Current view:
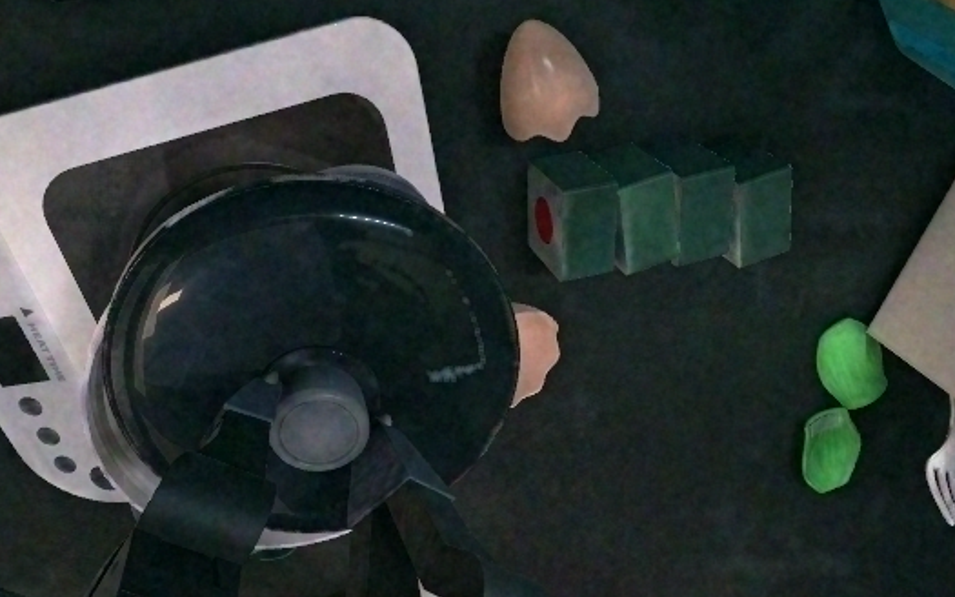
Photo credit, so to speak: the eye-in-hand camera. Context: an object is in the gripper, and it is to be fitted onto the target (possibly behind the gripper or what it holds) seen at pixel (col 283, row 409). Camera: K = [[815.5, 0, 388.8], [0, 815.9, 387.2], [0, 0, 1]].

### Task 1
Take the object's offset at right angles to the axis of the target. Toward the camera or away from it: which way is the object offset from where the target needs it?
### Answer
Toward
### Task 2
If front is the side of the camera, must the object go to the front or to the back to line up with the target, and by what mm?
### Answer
To the back, 18 mm.
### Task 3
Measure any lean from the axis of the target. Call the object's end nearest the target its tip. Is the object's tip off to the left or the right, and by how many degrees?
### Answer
The right, 6.8°
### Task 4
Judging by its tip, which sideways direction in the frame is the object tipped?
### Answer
Right
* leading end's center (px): (316, 369)
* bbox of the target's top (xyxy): [80, 229, 463, 550]
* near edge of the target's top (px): (241, 233)
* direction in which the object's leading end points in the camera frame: [-0.09, -0.56, 0.83]
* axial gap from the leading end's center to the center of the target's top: 10 mm
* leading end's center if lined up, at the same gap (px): (286, 428)
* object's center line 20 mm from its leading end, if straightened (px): (326, 408)
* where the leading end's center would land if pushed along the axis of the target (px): (311, 352)
